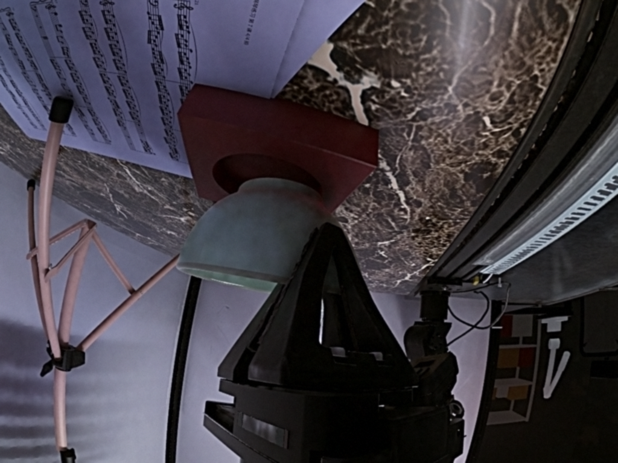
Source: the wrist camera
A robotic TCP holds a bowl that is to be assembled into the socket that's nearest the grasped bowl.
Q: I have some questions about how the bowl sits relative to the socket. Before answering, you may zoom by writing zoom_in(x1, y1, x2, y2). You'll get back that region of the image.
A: zoom_in(130, 100, 410, 380)
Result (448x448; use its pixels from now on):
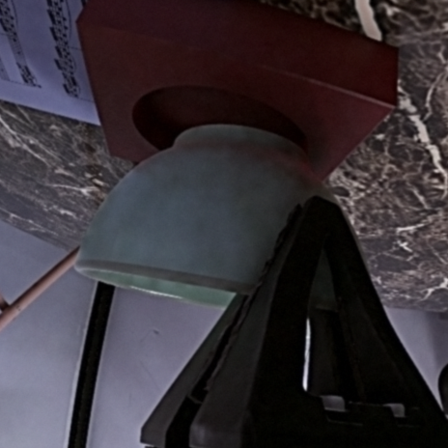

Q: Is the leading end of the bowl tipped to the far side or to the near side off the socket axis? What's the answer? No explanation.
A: near side

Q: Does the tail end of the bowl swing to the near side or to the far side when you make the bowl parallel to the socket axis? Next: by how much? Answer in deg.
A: near side, 3°

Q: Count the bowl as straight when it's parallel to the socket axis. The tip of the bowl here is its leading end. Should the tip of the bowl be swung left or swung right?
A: It should be swung right.

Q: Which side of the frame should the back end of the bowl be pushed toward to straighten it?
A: Left

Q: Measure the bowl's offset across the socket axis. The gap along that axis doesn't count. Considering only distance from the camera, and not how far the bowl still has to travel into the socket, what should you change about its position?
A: Move it closer to the camera

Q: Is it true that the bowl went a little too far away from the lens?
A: Yes

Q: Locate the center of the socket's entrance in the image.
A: x=218, y=138

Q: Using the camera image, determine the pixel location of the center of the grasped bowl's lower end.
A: x=241, y=154

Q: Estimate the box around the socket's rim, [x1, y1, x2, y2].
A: [132, 85, 308, 176]

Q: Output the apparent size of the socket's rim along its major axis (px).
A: 180 px

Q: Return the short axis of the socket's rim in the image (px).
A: 82 px

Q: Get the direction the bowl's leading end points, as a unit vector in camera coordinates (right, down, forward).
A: [0.12, -0.95, 0.28]

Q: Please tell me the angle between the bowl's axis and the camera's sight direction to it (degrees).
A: 67°

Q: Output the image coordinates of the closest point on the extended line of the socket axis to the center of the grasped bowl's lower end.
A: x=217, y=144

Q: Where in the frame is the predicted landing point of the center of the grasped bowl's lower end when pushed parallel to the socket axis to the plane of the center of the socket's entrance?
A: x=243, y=148
